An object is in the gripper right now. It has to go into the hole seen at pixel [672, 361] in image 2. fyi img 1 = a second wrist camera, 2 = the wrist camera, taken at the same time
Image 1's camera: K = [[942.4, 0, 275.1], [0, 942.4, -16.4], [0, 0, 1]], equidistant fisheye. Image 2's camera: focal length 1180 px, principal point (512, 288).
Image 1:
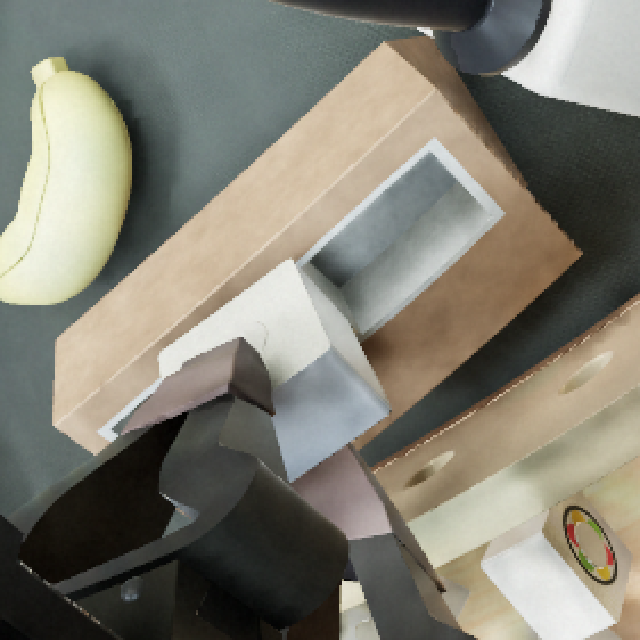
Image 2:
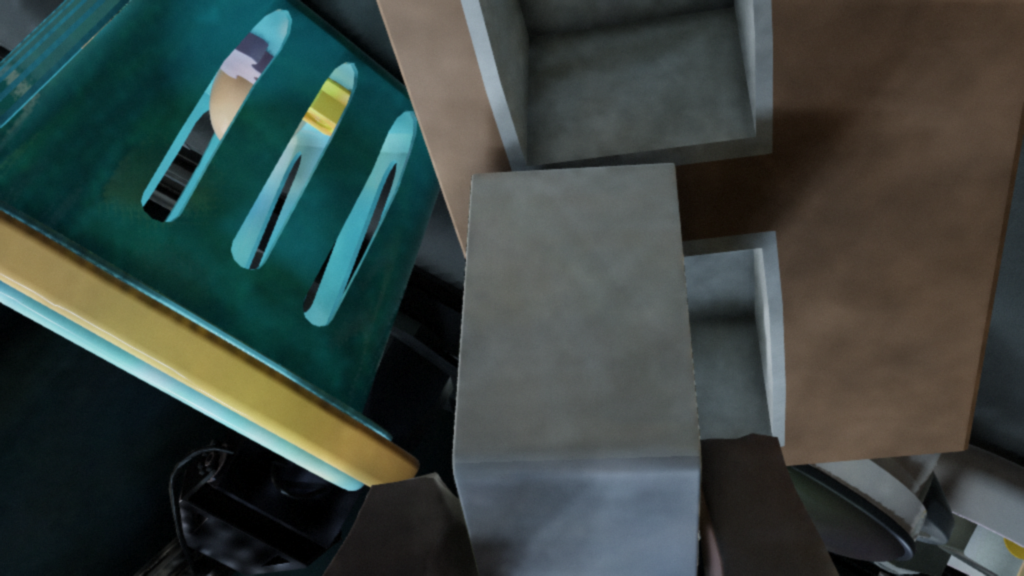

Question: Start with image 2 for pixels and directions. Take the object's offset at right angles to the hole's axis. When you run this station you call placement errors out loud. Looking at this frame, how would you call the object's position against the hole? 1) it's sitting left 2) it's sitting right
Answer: 1
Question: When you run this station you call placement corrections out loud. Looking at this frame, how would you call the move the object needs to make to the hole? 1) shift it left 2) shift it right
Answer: 2
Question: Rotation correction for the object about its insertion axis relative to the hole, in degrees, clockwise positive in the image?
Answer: -5.5
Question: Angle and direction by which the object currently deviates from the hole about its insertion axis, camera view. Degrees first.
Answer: 5.5° clockwise
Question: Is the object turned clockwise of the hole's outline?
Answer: Yes.
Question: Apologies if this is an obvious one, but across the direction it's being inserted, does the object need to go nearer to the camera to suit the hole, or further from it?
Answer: further
